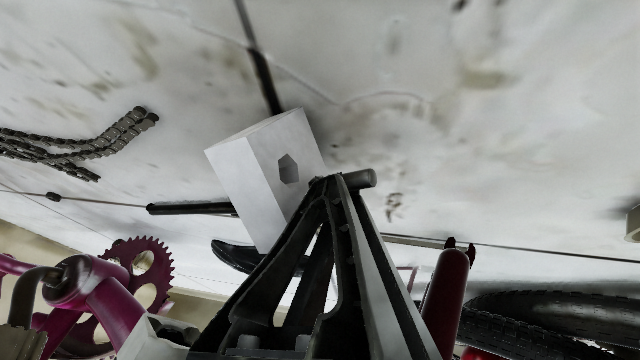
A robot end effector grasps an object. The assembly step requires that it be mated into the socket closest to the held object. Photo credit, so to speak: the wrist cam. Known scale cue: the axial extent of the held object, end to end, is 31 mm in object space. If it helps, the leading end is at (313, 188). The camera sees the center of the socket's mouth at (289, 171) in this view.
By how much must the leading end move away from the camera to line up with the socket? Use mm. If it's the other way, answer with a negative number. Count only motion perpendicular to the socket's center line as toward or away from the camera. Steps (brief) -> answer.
Leading end at (313, 188), socket at (289, 171)
Gap along the axis ≈ 6.9 mm
Pushed straight in, it lands at (302, 190)
Its miss has a component of 9.4 px further from the camera
Scale that way ≈ 1.2 px/mm
Offset = 9.4 / 1.2 = 7.8 mm
Answer: -7.8

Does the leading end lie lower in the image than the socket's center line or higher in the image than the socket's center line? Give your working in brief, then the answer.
Leading end at (313, 188), socket at (289, 171)
Gap along the axis ≈ 6.9 mm
Pushed straight in, it lands at (302, 190)
Its miss has a component of 21.1 px toward the bottom of the picture
Scale that way ≈ 2.06 px/mm
Offset = 21.1 / 2.06 = 10.2 mm
Answer: Lower

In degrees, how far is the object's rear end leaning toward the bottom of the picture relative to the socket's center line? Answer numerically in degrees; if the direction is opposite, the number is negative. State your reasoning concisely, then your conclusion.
Leading end at (313, 188)
30 mm back along its center line: (370, 177)
If it were straight, that would be at (372, 179)
The difference has a component of 1.9 px toward the top of the picture
At about 2.35 px/mm, that's 1.9 / 2.35 = 0.8 mm
Its rear end leans asin(0.8 / 30) = 2° that way, so its leading end points toward the bottom of the picture
Answer: -2
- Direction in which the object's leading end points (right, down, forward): [-0.80, 0.17, 0.57]
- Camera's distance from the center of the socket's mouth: 12.9 cm
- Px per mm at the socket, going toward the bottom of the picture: 2.1
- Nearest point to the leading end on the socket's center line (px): (301, 168)
